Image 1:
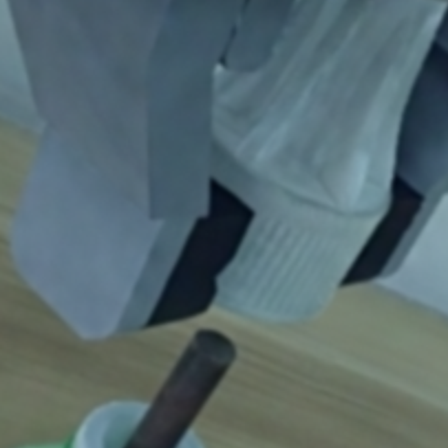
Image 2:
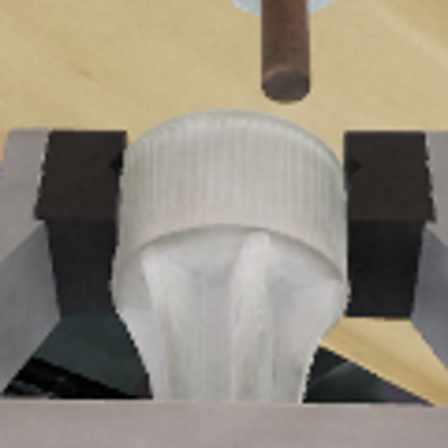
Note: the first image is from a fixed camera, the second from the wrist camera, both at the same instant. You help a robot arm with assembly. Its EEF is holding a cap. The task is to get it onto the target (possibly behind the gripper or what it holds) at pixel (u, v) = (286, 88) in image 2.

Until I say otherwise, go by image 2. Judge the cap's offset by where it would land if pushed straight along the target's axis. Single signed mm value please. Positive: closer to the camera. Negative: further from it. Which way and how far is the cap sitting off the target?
1.9
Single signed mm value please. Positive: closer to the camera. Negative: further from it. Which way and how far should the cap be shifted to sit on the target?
-1.9
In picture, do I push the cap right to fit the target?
Yes
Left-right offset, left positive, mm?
7.3 mm
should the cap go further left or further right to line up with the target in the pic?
further right
